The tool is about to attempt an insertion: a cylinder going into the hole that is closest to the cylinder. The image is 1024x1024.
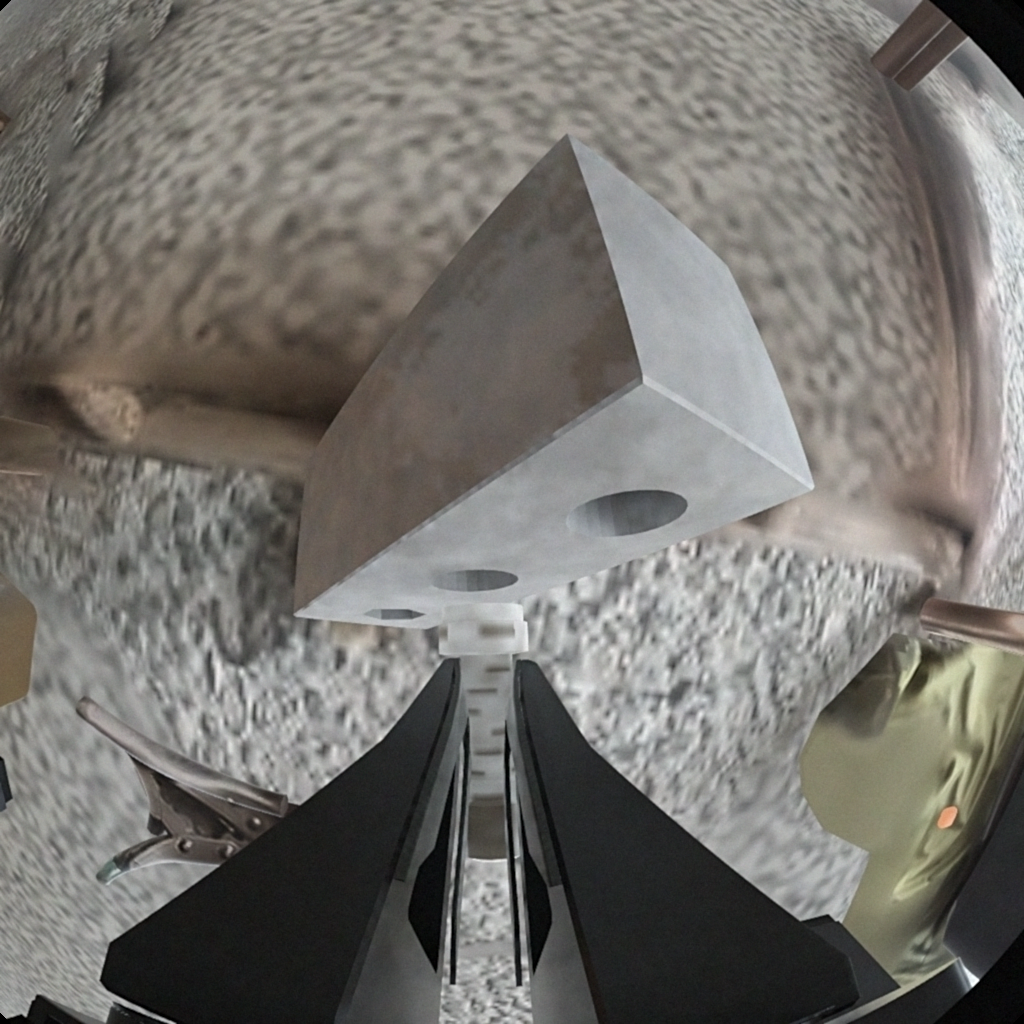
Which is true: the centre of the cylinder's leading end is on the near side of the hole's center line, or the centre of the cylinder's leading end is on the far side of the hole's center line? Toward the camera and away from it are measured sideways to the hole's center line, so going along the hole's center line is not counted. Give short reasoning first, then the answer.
Leading end at (482, 605), hole at (474, 581)
Gap along the axis ≈ 7.1 mm
Pushed straight in, it lands at (480, 573)
Its miss has a component of 7.6 px to the near side
Scale that way ≈ 1.15 px/mm
Offset = 7.6 / 1.15 = 6.6 mm
Answer: near side
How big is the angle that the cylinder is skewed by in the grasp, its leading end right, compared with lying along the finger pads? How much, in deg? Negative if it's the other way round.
-3
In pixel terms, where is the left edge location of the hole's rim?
(429, 583)
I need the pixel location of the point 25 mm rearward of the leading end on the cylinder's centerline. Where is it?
(486, 723)
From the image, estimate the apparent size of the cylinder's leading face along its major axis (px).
80
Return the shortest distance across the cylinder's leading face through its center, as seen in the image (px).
10
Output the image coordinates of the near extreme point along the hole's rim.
(473, 569)
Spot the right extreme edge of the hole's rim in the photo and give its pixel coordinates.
(518, 579)
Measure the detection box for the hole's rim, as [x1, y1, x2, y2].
[429, 569, 518, 591]
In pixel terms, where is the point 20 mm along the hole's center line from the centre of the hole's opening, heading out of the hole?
(478, 669)
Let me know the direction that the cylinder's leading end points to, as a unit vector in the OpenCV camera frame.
[-0.05, -0.95, 0.31]
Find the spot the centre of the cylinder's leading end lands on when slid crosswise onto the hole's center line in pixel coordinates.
(475, 611)
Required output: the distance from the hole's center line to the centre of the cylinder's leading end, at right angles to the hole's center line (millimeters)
6.8
